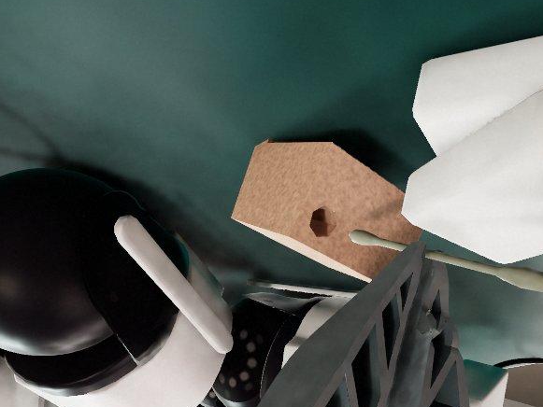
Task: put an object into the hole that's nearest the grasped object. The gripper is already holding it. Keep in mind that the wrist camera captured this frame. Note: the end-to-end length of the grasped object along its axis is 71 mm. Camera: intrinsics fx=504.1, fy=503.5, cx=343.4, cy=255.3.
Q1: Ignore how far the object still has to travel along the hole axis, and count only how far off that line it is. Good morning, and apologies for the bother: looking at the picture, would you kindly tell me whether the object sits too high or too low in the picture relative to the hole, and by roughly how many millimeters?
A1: Too low, by 1.7 mm
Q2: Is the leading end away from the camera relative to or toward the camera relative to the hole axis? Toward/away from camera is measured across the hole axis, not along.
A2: Away
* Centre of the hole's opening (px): (323, 221)
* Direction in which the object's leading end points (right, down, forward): [-0.55, -0.18, 0.82]
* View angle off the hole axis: 32°
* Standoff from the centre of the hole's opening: 8.4 mm
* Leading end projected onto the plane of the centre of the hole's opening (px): (336, 230)
